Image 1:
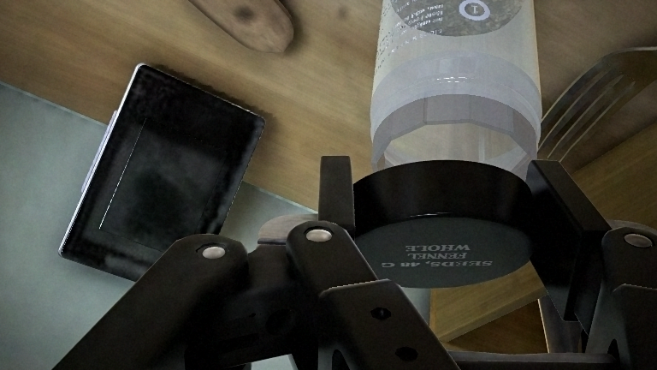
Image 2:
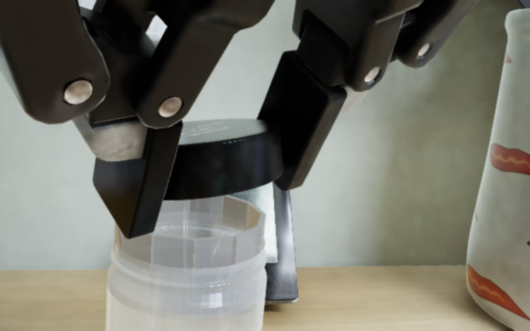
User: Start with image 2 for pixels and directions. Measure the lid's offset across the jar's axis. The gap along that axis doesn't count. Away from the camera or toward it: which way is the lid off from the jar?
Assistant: away
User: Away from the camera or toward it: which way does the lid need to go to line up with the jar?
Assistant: toward
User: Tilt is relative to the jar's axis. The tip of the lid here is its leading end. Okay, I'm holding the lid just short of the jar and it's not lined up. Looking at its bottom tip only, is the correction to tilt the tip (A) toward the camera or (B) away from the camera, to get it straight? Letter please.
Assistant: B
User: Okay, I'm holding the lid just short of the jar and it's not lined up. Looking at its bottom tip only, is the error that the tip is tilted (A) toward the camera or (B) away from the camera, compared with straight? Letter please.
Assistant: A
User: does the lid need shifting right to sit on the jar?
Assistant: no
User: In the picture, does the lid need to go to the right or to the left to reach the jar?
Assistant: It needs to go to the left.
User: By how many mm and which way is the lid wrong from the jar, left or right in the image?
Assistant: 1.7 mm right
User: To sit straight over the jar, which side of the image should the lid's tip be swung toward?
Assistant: Left
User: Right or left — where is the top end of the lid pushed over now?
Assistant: It is pushed over to the left.
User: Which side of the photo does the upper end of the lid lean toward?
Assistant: The left.
